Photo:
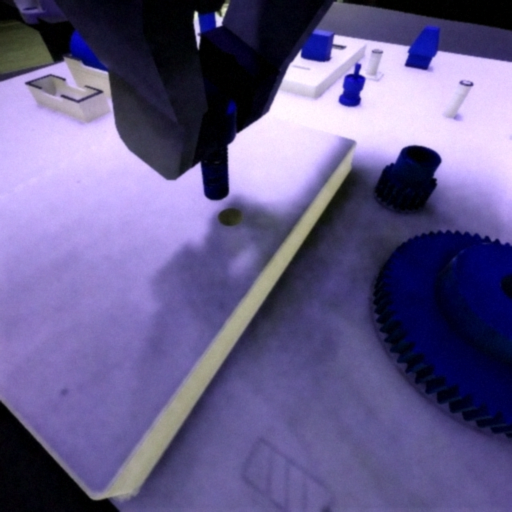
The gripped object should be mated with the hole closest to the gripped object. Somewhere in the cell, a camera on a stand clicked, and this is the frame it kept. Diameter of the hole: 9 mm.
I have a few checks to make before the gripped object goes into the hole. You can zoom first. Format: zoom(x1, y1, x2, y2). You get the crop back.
zoom(170, 120, 290, 240)
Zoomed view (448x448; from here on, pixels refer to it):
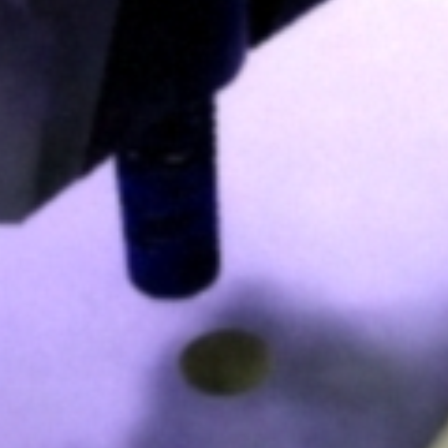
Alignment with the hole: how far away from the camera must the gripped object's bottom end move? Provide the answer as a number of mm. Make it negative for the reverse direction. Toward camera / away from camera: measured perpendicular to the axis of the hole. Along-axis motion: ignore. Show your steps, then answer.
Bottom at [174, 272], hole at [226, 360]
Gap along the axis ≈ 9.2 mm
Pushed straight in, it lands at [185, 348]
Its miss has a component of 16.9 px away from the camera
Scale that way ≈ 7.17 px/mm
Offset = 16.9 / 7.17 = 2.4 mm
=> -2.4
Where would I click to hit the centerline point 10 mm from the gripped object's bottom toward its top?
[167, 176]
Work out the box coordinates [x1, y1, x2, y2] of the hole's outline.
[179, 329, 273, 394]
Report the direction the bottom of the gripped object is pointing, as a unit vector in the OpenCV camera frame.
[-0.06, 0.59, 0.81]
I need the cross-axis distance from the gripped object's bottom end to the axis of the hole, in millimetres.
4.4 mm
